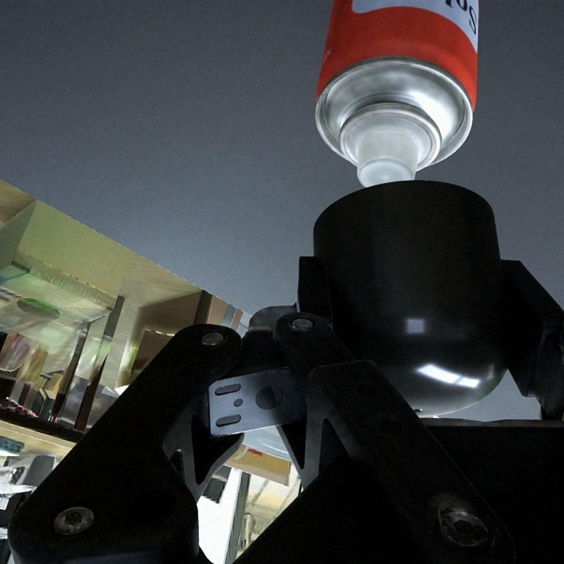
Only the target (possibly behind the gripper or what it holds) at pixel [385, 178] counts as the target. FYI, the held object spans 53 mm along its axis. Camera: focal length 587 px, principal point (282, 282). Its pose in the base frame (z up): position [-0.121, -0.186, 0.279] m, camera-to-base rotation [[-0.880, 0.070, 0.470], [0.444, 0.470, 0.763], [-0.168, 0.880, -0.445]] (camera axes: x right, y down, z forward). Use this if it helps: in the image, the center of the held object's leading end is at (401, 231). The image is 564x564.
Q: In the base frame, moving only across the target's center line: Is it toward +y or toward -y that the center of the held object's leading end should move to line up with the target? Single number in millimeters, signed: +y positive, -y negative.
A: -3.2
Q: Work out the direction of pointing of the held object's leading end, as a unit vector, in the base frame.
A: [0.12, -0.09, -0.99]
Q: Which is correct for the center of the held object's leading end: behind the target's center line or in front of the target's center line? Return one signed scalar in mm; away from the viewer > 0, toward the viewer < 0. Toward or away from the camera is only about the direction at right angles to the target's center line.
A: 1.0
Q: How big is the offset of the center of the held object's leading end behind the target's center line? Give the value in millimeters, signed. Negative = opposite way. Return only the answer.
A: 1.0
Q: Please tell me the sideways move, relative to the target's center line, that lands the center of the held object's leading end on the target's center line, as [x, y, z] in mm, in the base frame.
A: [5.6, -3.2, 0.0]
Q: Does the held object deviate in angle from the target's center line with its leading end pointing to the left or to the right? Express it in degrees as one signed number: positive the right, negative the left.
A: -8
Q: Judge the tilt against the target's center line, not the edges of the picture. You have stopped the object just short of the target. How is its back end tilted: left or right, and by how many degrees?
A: Right, 8°
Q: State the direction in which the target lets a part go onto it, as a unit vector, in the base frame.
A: [0.00, 0.00, -1.00]
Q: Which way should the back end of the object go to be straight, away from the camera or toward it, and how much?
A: Toward the camera, 2 degrees.
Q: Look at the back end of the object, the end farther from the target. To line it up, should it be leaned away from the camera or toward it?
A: Toward it
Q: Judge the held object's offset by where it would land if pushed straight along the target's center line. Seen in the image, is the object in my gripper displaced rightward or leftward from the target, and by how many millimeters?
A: Rightward, 6.4 mm
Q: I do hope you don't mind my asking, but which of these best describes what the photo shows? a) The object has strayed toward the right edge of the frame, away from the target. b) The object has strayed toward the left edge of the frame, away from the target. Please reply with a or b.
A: a
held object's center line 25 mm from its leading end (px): (407, 309)
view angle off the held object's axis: 60°
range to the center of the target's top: 18.7 cm
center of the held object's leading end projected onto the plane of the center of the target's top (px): (405, 181)
